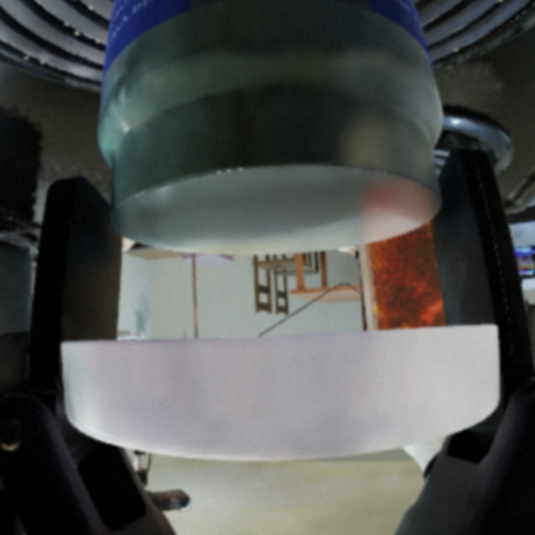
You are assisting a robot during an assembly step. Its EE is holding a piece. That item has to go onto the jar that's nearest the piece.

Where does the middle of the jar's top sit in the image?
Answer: [275, 226]

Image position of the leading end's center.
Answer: [277, 337]

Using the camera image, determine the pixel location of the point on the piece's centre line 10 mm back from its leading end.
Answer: [279, 400]

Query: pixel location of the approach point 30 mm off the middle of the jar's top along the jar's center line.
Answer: [283, 395]

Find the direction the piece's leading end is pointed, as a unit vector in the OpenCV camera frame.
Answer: [-0.02, -0.99, 0.13]

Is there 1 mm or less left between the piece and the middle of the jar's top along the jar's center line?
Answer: no

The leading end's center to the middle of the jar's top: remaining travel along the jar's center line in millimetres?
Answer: 19.6 mm

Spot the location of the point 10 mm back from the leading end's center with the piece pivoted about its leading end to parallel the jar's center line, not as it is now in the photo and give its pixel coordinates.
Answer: [280, 399]

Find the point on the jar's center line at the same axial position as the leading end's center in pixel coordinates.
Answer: [280, 336]

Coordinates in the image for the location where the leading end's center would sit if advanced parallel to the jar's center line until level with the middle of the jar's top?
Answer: [271, 216]

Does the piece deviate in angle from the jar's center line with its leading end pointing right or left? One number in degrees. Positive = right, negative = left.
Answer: 1

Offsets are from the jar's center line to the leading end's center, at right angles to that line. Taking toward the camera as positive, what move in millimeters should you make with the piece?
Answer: -7.4 mm

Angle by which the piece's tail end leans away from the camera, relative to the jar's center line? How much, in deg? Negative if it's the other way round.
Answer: -1
